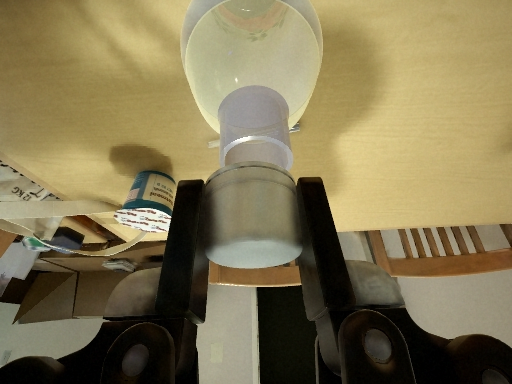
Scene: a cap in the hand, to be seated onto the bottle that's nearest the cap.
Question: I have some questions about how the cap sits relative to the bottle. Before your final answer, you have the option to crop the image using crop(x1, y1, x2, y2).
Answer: crop(140, 100, 340, 300)
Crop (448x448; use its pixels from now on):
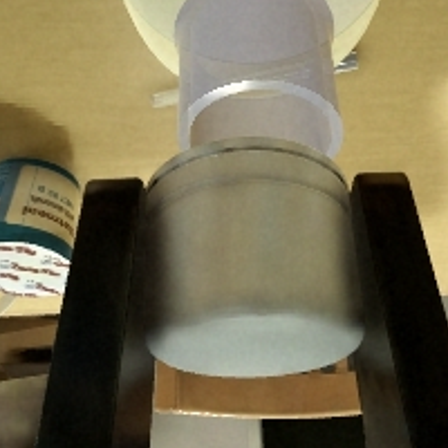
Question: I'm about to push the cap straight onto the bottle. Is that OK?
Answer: No. Shift the cap 2.6 mm to the right and 7.3 mm nearer to the camera. Then guide it straight on.
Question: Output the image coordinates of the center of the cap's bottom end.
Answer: [246, 199]
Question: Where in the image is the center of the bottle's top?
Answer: [261, 142]
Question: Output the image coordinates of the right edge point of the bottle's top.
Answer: [344, 139]
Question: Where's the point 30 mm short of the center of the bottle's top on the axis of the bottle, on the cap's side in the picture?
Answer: [269, 338]
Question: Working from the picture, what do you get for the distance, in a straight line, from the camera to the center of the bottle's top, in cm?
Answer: 7.6 cm
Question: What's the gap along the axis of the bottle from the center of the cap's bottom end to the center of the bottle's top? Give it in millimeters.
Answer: 5.4 mm
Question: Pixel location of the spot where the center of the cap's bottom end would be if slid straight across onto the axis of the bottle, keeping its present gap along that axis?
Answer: [262, 171]
